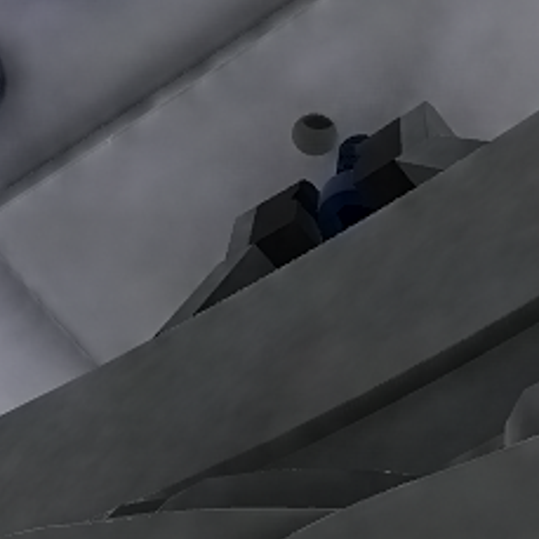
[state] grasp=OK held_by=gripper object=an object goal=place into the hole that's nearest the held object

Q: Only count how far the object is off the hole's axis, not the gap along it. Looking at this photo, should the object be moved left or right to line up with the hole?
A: It should be moved left.
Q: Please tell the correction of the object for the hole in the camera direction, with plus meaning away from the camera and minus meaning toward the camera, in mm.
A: +2 mm
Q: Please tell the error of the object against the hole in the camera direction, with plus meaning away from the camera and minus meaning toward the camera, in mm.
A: -2 mm
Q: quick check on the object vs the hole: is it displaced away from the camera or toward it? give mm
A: toward the camera, 2 mm
